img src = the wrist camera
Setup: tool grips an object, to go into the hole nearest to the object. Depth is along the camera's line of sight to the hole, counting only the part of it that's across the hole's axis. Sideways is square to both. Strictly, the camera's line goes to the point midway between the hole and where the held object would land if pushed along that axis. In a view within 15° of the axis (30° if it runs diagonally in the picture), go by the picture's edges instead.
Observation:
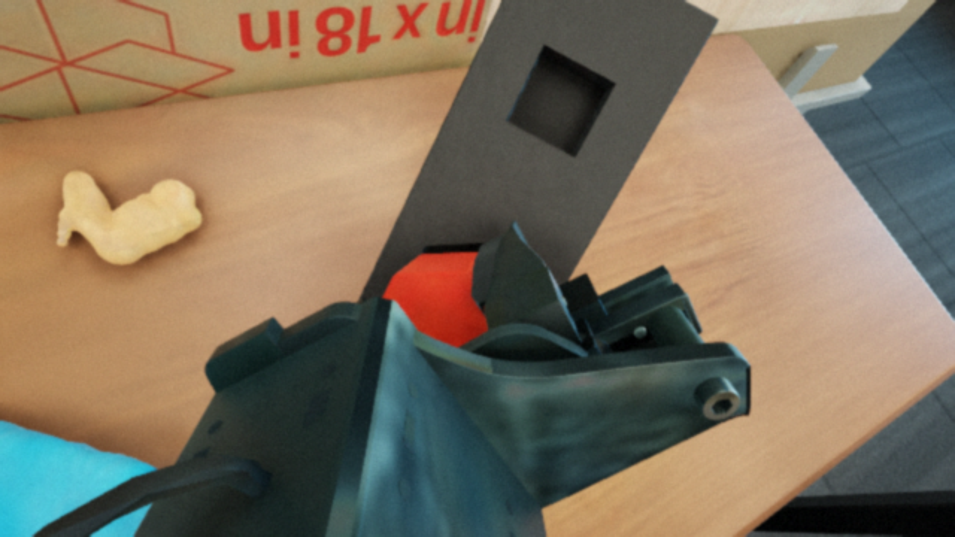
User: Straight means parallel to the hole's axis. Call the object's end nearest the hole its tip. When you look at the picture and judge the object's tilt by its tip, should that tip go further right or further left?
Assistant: The tip should go further left.
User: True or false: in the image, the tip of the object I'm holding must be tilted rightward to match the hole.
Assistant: False
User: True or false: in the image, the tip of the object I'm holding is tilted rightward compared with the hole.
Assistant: True
